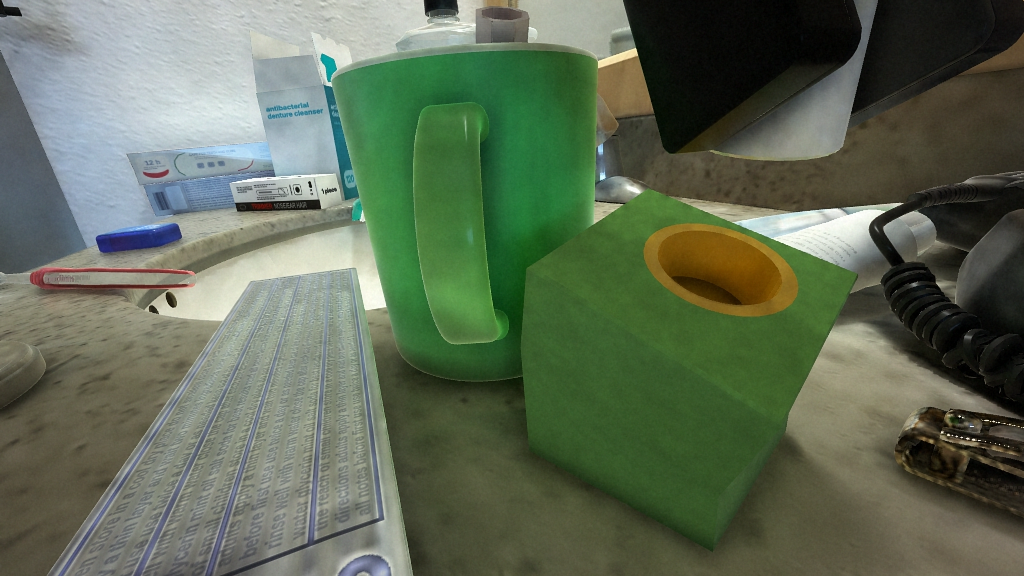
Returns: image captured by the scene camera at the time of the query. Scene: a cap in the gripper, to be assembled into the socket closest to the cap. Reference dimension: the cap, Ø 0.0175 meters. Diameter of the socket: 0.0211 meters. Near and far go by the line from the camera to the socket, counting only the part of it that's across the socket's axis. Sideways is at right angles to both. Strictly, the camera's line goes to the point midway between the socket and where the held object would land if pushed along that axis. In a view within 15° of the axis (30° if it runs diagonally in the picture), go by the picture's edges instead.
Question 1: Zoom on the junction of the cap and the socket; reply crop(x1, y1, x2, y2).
crop(570, 40, 880, 350)
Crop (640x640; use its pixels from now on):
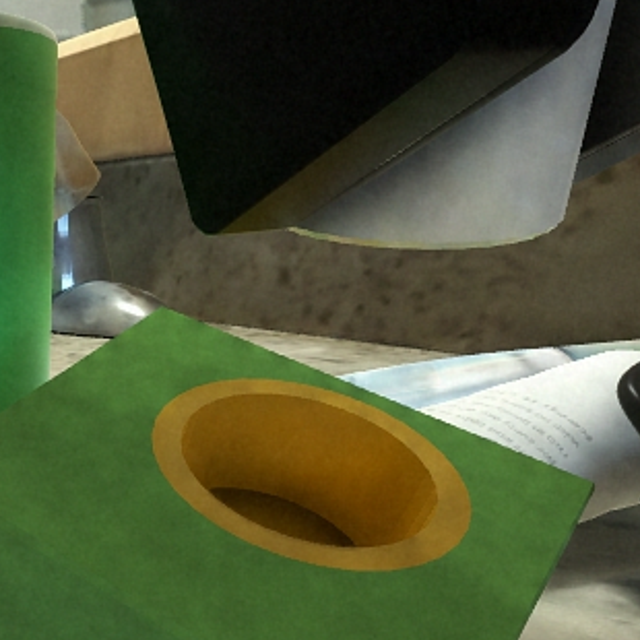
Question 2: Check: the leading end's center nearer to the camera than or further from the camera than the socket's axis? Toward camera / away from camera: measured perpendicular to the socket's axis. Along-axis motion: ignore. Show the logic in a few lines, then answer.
Leading end at (401, 217), socket at (304, 462)
Gap along the axis ≈ 22.6 mm
Pushed straight in, it lands at (283, 477)
Its miss has a component of 21.9 px nearer to the camera
Scale that way ≈ 6.67 px/mm
Offset = 21.9 / 6.67 = 3.3 mm
So: Nearer
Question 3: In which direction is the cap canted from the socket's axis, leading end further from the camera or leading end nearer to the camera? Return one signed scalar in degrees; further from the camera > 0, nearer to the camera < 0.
-6
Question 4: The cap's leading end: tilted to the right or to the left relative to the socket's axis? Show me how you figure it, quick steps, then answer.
Leading end at (401, 217)
10 mm back along its center line: (442, 46)
If it were straight, that would be at (476, 51)
The difference has a component of 34.3 px to the left
At about 18.63 px/mm, that's 34.3 / 18.63 = 1.8 mm
Its rear end leans asin(1.8 / 10) = 10° that way, so its leading end points to the right
So: Right
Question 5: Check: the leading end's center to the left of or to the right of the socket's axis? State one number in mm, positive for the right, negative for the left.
-1.0
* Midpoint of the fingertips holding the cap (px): (522, 136)
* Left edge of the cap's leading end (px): (262, 209)
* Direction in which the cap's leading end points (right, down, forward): [0.06, 0.85, 0.52]
